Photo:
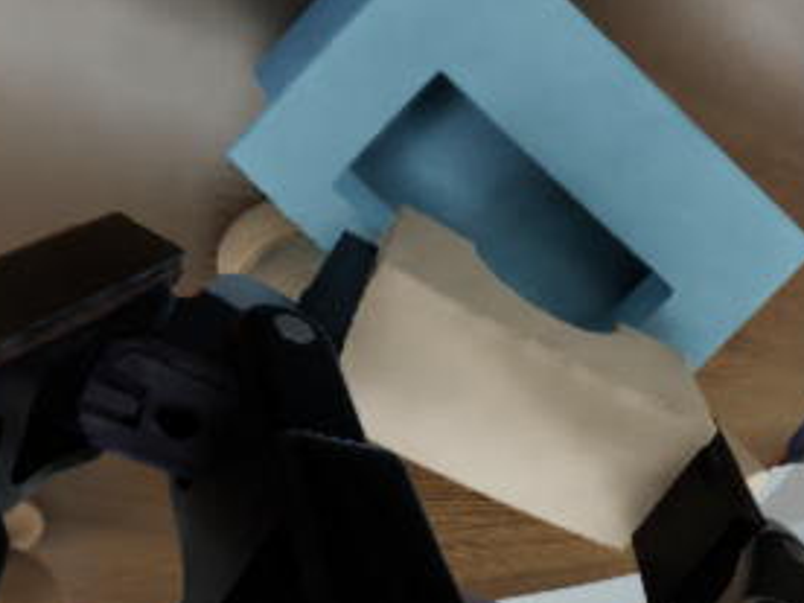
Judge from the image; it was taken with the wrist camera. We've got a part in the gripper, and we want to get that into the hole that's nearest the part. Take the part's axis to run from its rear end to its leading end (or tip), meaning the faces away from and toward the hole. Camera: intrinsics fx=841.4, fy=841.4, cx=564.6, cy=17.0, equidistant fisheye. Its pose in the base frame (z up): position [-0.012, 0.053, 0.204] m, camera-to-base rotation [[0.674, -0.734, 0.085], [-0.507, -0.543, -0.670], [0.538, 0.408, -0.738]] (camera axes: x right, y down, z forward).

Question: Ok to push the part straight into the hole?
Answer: Not yet. Swing the part's rear end 4° to the near side, pivoting on its leading end. Twist it 13° clockwise, as seen from its rear end. Move the part 19.2 mm to the near side. Then slide it straight in.
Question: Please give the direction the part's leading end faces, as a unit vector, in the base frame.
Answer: [0.09, -0.59, -0.80]
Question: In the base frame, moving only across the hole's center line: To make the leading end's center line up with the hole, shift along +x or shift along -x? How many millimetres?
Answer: +x, 13.9 mm
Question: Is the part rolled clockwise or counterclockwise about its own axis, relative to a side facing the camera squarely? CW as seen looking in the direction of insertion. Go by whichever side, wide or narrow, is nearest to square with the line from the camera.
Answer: clockwise
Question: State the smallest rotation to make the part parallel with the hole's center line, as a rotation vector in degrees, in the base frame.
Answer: [-2, 2, -2]
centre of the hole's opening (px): [505, 242]
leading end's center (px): [507, 343]
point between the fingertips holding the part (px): [505, 367]
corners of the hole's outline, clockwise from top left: [439, 68], [676, 291], [567, 395], [329, 184]
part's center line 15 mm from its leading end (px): [508, 381]
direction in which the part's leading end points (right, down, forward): [-0.07, -0.07, 0.99]
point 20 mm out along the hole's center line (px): [505, 275]
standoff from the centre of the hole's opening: 3.4 mm
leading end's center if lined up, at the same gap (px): [505, 247]
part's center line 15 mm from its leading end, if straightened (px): [508, 376]
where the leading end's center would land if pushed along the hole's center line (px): [507, 336]
